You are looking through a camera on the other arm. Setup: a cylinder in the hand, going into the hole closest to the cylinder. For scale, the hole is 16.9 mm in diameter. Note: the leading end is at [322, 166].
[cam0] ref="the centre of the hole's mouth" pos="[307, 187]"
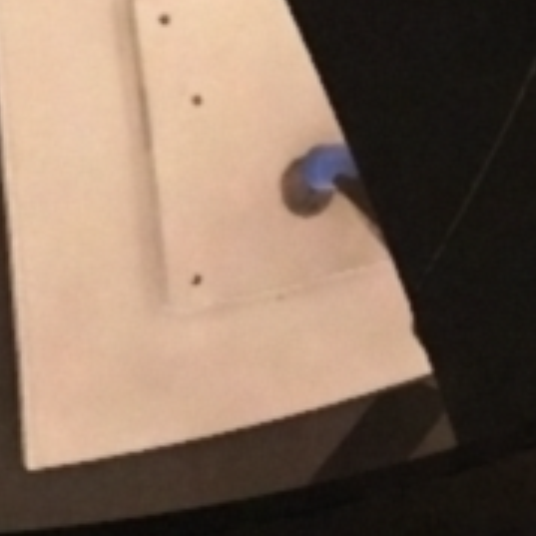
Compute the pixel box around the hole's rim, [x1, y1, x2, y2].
[285, 162, 328, 211]
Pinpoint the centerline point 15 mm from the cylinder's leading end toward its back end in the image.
[340, 165]
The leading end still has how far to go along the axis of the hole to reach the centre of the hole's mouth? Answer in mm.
5.4 mm
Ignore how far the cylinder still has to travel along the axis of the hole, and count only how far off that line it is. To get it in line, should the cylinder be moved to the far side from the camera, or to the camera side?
To the camera side, 3.6 mm.
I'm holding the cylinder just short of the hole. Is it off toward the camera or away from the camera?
It's off away from the camera.
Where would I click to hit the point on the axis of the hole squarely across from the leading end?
[314, 185]
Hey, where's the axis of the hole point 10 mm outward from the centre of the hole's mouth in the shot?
[321, 184]
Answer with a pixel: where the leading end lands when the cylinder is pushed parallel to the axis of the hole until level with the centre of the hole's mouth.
[315, 167]
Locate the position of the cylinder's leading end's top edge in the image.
[320, 143]
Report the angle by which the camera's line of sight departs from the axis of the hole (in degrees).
27
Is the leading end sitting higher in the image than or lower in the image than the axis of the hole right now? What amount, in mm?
6.4 mm higher
